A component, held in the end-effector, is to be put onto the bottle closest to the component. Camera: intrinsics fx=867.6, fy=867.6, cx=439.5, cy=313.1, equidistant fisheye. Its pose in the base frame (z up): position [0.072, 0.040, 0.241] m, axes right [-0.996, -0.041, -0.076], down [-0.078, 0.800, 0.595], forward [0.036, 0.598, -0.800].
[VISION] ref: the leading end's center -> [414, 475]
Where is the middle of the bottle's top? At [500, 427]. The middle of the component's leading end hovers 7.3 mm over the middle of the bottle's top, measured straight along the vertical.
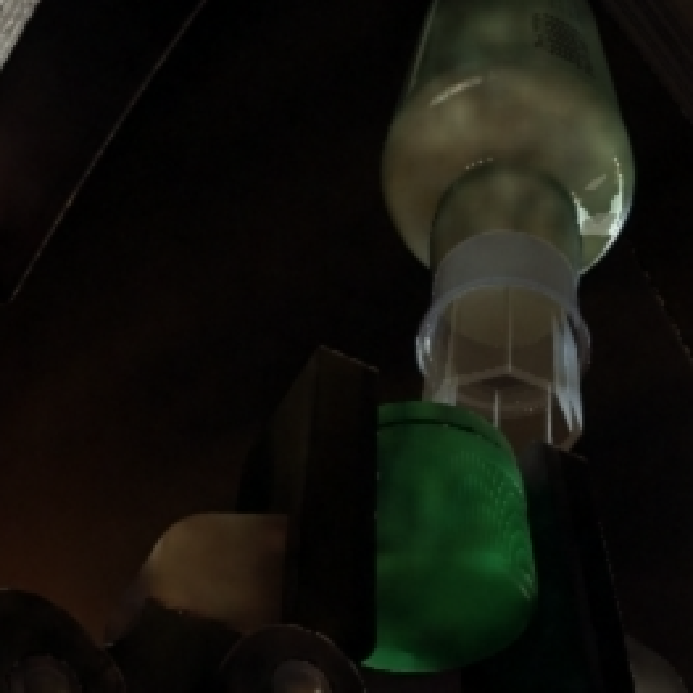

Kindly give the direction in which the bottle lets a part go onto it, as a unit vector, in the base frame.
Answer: [0.00, 0.00, -1.00]

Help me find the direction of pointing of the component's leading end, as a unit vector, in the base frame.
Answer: [0.13, 0.01, -0.99]

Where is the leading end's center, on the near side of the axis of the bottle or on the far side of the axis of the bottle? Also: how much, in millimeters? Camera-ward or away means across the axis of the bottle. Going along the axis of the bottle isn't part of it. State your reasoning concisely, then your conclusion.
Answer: Leading end at [414, 475], bottle at [500, 427]
Gap along the axis ≈ 7.3 mm
Pushed straight on, it lands at [419, 433]
Its miss has a component of 12.8 px to the far side
Scale that way ≈ 5.6 px/mm
Offset = 12.8 / 5.6 = 2.3 mm
Answer: 2.3 mm to the far side

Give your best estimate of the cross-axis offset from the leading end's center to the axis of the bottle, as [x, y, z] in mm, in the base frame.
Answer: [-10.2, -2.3, 0.0]

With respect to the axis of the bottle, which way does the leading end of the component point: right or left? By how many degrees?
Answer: 8 degrees left

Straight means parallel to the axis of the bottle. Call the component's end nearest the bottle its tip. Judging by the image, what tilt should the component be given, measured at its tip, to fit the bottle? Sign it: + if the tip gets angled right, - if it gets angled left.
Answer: 8°

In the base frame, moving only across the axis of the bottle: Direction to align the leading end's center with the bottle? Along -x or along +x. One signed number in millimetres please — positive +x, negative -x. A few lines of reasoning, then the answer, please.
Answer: Move right ≈ 10.2 mm, along [-1.00, 0.00, 0.00]
Move to the far side ≈ -2.3 mm, along [0.00, 1.00, 0.00]
x: 10.2 × -1.0 + -2.3 × 0.0 = -10.2 mm
Answer: -10.2

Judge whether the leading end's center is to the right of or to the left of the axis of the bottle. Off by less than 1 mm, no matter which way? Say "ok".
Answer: Left

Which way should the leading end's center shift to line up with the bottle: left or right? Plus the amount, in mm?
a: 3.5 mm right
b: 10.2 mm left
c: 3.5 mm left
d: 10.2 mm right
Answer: d

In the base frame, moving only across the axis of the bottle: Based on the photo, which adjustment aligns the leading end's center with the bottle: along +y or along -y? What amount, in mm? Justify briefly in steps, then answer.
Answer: Move right ≈ 10.2 mm, along [-1.00, 0.00, 0.00]
Move to the far side ≈ -2.3 mm, along [0.00, 1.00, 0.00]
y: 10.2 × 0.0 + -2.3 × 1.0 = -2.3 mm
Answer: 2.3 mm -y
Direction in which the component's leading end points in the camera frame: [-0.06, -0.59, 0.81]
